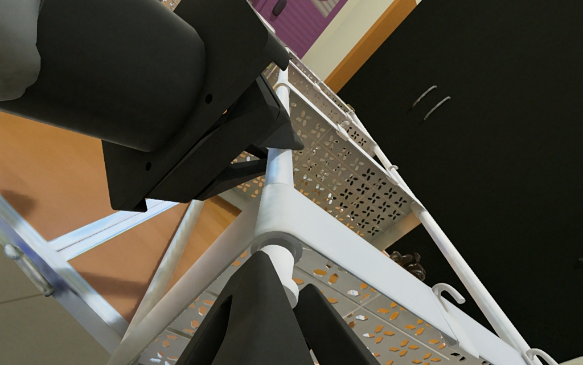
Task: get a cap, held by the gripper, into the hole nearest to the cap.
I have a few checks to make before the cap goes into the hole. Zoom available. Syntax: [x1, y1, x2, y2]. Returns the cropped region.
[220, 200, 320, 300]
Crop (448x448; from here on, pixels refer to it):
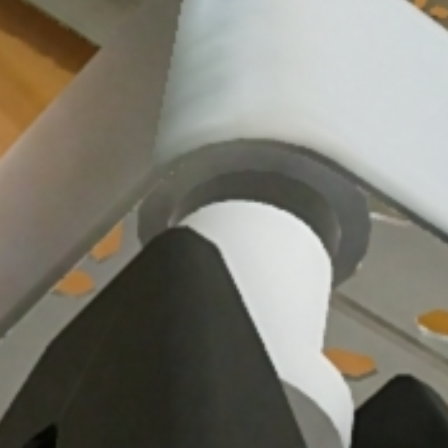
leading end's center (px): [250, 253]
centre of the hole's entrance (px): [254, 235]
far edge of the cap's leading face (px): [248, 307]
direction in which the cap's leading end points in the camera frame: [0.13, -0.56, 0.82]
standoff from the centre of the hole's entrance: 3 mm
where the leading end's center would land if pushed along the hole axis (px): [252, 229]
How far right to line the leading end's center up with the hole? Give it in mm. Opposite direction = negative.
0
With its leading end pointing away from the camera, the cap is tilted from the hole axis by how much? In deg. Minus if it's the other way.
-3.6
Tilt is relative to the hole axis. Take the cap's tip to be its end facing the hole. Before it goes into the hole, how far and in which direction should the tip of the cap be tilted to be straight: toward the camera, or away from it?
3.6° away from the camera
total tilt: 8.7°
